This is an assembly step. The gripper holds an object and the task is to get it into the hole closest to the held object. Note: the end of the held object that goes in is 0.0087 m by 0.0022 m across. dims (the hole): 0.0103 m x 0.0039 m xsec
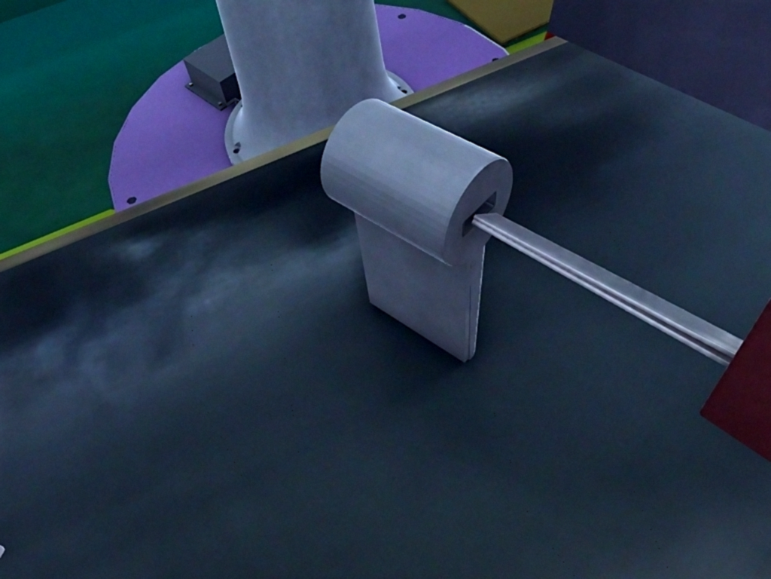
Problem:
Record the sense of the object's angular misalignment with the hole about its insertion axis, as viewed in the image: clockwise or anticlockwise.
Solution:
clockwise
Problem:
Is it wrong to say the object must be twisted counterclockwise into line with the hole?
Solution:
No
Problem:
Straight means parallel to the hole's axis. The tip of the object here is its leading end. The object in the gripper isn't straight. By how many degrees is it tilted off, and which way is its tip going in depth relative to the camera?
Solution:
5°, tip away from the camera
